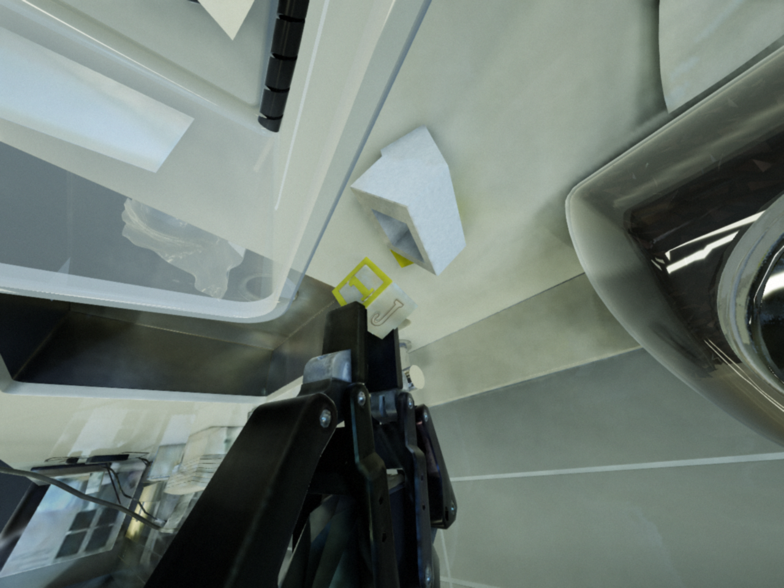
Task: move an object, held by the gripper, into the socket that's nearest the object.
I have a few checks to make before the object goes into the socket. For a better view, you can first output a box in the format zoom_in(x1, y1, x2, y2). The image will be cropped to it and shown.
zoom_in(340, 180, 510, 350)
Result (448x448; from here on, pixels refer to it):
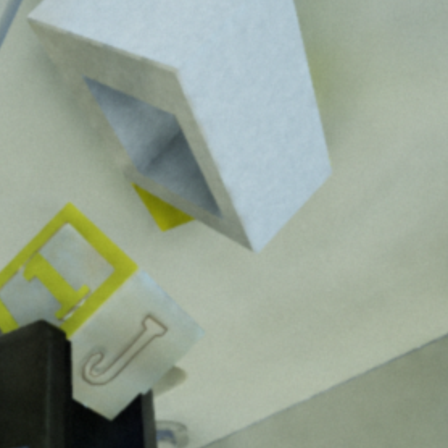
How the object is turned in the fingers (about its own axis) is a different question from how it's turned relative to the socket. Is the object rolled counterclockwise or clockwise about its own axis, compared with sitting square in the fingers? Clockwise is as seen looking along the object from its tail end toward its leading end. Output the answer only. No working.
Counterclockwise
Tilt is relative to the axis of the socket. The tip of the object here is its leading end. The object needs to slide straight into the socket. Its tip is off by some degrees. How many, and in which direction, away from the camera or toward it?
9 degrees, toward the camera.
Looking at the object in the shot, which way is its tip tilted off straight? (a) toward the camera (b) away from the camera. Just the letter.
a
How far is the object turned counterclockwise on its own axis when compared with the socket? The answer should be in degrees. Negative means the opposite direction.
+3
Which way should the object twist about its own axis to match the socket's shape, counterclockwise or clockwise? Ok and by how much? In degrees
Clockwise, 3°
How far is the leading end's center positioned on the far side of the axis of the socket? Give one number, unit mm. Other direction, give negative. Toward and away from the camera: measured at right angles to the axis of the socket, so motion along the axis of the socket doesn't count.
-12.1
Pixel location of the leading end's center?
(138, 267)
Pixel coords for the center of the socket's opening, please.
(153, 148)
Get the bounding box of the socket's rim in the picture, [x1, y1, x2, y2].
[80, 74, 225, 221]
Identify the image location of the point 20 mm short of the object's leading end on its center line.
(76, 333)
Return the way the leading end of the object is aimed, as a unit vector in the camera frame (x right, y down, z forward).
[0.69, -0.72, -0.03]
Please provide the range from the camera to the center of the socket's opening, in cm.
15.0 cm
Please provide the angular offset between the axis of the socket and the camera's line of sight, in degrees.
72°
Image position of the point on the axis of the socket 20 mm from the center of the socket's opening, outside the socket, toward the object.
(97, 206)
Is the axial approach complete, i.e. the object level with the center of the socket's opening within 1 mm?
No
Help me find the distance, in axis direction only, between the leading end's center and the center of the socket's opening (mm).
25.5 mm
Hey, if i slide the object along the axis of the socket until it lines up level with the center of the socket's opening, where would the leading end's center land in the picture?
(215, 187)
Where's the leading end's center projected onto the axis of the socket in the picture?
(81, 222)
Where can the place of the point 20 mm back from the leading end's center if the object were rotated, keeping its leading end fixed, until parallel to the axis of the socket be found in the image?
(75, 333)
